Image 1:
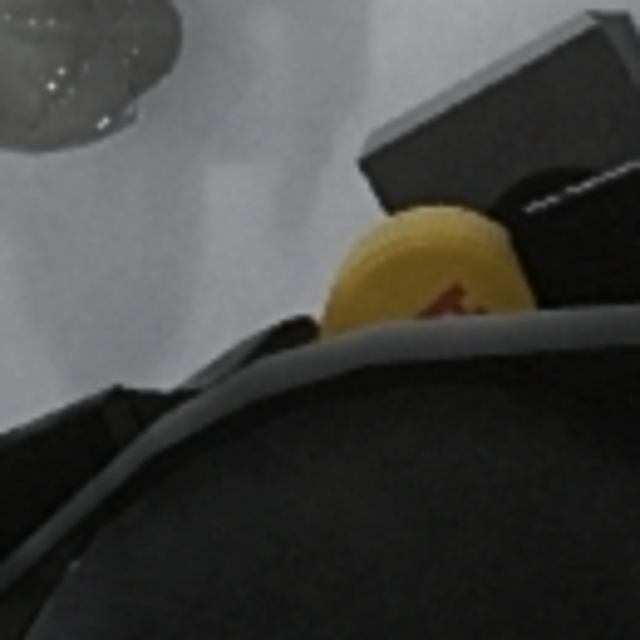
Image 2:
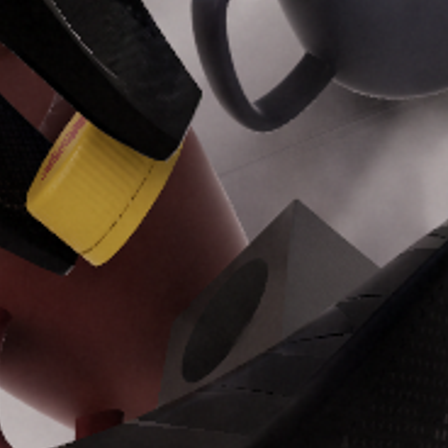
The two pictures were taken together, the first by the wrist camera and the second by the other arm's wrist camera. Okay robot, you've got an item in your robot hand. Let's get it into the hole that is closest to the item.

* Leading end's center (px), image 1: (437, 315)
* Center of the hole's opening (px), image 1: (566, 259)
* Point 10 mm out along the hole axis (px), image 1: (572, 276)
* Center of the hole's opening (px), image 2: (223, 319)
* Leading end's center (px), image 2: (136, 197)
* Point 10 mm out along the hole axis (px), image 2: (188, 292)
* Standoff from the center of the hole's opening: 35.2 mm
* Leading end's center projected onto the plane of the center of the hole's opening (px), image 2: (269, 305)
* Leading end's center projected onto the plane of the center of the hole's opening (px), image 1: (441, 247)

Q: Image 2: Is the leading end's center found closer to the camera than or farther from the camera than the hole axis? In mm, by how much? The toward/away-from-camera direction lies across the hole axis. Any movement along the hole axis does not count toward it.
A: 20.4 mm closer

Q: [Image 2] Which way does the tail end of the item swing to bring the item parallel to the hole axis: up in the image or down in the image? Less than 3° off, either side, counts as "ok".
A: ok

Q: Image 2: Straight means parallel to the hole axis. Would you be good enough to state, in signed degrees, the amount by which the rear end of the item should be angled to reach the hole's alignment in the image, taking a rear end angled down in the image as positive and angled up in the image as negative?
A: -2°

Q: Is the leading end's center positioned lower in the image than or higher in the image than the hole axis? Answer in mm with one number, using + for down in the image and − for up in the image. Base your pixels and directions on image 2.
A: -8.4

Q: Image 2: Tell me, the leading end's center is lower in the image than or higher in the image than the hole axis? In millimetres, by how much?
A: 8.4 mm higher

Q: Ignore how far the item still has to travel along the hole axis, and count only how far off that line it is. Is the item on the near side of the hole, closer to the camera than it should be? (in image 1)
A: Yes

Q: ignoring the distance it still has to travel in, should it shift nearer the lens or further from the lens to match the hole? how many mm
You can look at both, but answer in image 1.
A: further from the lens, 5.2 mm
